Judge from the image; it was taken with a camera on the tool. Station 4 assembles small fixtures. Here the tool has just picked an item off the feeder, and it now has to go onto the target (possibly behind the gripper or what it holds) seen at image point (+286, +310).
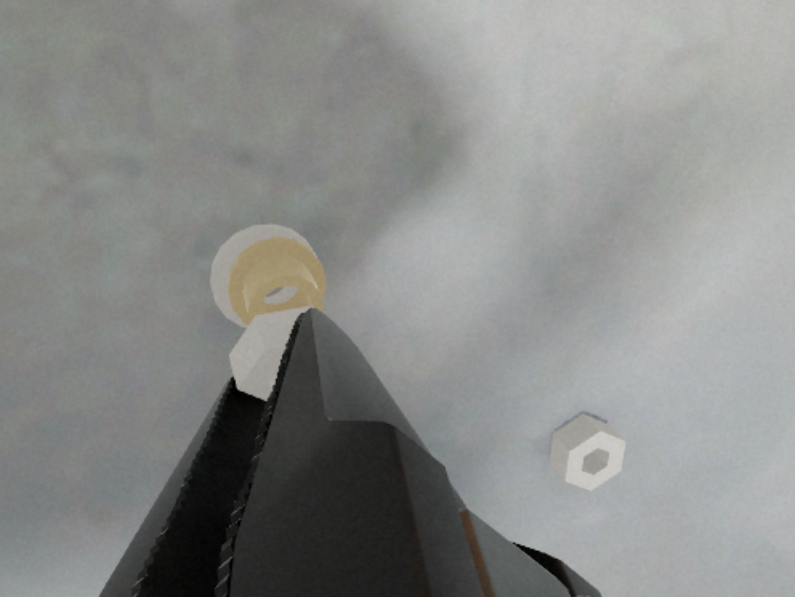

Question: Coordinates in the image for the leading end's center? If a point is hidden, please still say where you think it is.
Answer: (284, 344)
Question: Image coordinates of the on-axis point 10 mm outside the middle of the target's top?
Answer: (300, 349)
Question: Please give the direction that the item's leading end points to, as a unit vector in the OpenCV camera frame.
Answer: [-0.27, -0.59, 0.76]
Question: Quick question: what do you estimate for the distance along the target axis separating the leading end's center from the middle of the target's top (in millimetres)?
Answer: 8.5 mm
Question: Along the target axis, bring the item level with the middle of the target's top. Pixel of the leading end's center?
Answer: (273, 311)
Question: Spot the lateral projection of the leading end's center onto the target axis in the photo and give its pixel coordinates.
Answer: (298, 342)
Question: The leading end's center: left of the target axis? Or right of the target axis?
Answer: left
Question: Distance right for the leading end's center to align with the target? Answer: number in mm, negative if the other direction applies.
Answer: 1.6
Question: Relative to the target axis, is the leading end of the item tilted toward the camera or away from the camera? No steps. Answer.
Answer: toward
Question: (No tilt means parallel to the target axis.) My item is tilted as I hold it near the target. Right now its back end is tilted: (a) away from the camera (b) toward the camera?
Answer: a
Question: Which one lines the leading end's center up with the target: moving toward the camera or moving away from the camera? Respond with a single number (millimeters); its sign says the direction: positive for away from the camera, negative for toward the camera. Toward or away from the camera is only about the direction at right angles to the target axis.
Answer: 0.5
